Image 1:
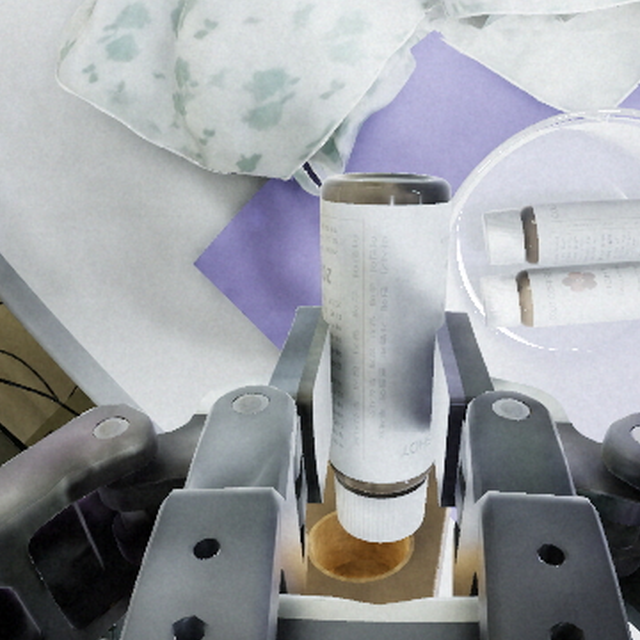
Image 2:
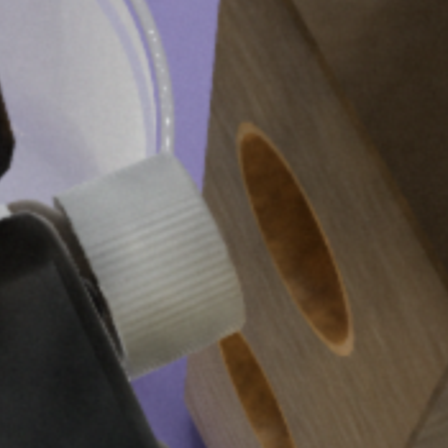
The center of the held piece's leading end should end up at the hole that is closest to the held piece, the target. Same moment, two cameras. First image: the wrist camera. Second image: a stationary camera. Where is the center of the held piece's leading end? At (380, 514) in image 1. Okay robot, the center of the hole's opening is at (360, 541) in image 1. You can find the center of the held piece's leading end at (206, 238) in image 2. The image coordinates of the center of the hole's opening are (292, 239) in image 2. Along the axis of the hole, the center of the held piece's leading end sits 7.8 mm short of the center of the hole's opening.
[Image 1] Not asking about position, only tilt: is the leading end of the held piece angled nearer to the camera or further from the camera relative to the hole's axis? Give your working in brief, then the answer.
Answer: Leading end at (380, 514)
50 mm back along its center line: (383, 318)
If it were straight, that would be at (377, 320)
The difference has a component of 2.6 px further from the camera
At about 1.86 px/mm, that's 2.6 / 1.86 = 1.4 mm
Its tail end leans asin(1.4 / 50) = 2° that way, so its leading end points nearer to the camera
Answer: Nearer
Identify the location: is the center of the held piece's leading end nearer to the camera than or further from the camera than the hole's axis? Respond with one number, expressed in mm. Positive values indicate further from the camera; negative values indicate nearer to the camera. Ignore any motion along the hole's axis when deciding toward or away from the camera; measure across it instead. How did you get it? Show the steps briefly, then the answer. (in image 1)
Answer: Image 1: leading end at (380, 514), hole at (360, 541)
Image 2: leading end at (206, 238), hole at (292, 239)
Let g be the gap along the axis, d the offset away from image 1's camera, and s the offset to the right in image 1
s ≈ 5.2 mm
In image 1 it looks 6.3 mm out along the axis: 0.71 g + 0.7 d - 0.02 s = 6.3
In image 2 it looks 8.4 mm out along the axis: 0.97 g + 0.2 d + 0.12 s = 8.4
Solving: g = 7.8 mm, d = 1.3 mm
Answer: 1.3
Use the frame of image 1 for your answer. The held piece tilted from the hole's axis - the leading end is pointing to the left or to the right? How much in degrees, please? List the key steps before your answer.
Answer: Leading end at (380, 514)
50 mm back along its center line: (383, 318)
If it were straight, that would be at (377, 320)
The difference has a component of 6.4 px to the right
At about 5.12 px/mm, that's 6.4 / 5.12 = 1.2 mm
Its tail end leans asin(1.2 / 50) = 1° that way, so its leading end points to the left
Answer: 1° left
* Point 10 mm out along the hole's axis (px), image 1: (358, 512)
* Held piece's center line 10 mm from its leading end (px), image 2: (122, 274)
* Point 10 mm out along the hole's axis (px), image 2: (208, 276)
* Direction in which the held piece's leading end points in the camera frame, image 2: [0.90, -0.38, 0.19]
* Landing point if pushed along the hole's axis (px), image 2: (271, 209)
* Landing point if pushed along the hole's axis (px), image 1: (380, 537)
